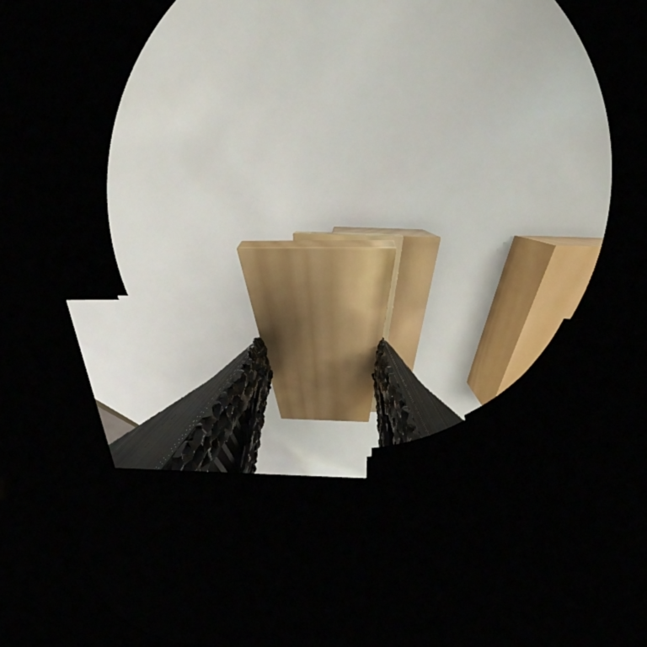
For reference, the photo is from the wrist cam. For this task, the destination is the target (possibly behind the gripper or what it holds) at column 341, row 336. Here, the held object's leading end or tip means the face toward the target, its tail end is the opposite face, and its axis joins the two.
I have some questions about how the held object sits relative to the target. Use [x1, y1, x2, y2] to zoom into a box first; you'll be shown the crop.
[180, 110, 580, 510]
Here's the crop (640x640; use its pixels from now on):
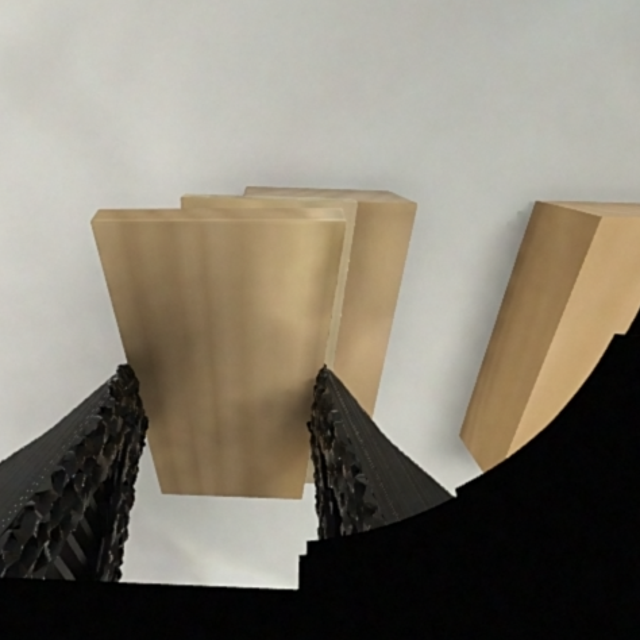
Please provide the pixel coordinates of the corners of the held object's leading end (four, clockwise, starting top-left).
(97, 207), (343, 206), (301, 484), (164, 479)
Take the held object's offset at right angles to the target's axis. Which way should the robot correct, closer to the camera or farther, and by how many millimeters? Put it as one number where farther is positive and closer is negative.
+4.4 mm
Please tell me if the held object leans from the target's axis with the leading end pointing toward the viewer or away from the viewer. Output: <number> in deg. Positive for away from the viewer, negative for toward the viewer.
-15
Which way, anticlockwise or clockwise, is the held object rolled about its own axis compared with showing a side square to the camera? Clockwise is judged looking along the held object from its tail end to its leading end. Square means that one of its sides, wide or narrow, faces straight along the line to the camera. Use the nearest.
Anticlockwise
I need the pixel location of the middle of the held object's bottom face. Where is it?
(227, 383)
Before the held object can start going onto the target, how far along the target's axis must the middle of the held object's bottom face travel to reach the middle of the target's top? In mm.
20.0 mm
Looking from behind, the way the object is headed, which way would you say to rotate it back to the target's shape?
Clockwise.
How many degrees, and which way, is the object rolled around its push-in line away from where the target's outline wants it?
2° counterclockwise.
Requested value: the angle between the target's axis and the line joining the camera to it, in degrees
29 deg
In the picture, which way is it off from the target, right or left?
left
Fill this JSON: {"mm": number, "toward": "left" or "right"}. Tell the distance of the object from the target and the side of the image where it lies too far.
{"mm": 8.9, "toward": "left"}
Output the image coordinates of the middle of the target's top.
(258, 363)
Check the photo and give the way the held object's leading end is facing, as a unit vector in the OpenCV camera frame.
[0.06, -0.66, 0.75]
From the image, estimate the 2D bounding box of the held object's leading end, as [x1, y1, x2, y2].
[97, 206, 343, 484]
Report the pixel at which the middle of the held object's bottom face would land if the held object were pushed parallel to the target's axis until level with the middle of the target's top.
(231, 349)
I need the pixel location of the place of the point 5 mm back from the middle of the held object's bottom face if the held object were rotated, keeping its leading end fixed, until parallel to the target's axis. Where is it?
(225, 393)
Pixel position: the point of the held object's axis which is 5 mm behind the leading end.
(225, 397)
